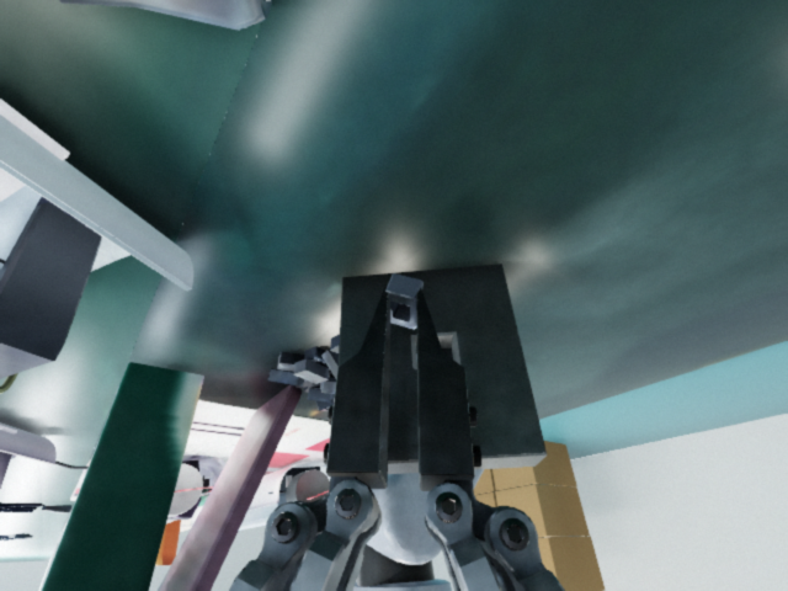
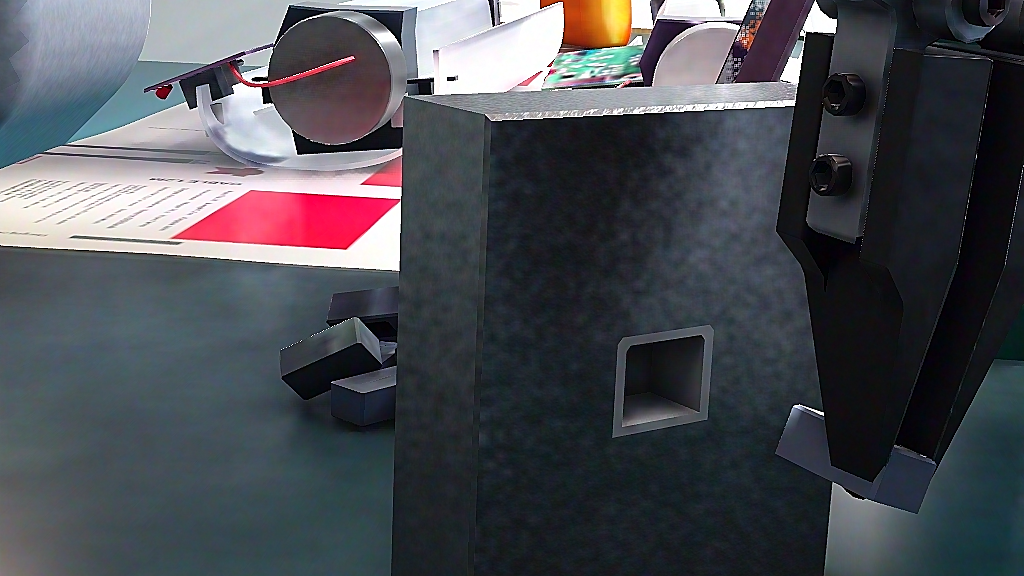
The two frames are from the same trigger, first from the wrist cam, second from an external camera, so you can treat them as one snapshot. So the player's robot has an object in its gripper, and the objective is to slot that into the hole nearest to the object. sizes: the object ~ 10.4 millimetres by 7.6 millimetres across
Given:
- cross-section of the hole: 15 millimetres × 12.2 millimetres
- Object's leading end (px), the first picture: [405, 317]
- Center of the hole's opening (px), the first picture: [435, 350]
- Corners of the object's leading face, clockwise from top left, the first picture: [394, 305], [422, 313], [415, 330], [387, 322]
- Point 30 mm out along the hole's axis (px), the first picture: [434, 311]
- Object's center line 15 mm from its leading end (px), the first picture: [404, 294]
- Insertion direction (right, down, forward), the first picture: [0.10, 0.55, 0.83]
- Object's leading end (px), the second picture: [806, 434]
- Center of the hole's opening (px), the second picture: [664, 380]
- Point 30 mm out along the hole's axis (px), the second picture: [809, 438]
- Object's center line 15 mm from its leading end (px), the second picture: [881, 469]
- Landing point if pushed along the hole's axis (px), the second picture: [713, 398]
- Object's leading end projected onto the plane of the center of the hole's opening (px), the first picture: [408, 342]
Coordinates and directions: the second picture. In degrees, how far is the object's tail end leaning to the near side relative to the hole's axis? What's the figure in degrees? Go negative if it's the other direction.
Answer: 2
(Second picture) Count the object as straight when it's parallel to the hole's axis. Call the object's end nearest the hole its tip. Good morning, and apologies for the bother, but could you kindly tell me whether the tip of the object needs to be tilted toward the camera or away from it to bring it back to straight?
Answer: Toward
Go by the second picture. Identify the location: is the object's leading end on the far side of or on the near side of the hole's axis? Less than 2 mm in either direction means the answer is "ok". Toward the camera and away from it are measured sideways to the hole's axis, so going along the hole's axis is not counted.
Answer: Far side
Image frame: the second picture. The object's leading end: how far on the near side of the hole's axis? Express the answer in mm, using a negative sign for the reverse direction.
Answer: -11.0
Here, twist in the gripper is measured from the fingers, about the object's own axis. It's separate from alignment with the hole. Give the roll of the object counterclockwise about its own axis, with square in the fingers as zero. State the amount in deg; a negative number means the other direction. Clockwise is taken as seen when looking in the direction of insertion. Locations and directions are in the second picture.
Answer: -18
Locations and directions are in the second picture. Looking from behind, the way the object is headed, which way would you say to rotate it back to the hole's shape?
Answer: Counterclockwise.
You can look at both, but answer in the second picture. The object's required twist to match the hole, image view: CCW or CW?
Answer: CCW
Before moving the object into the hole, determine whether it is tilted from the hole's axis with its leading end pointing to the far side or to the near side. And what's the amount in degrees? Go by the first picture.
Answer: Near side, 1°
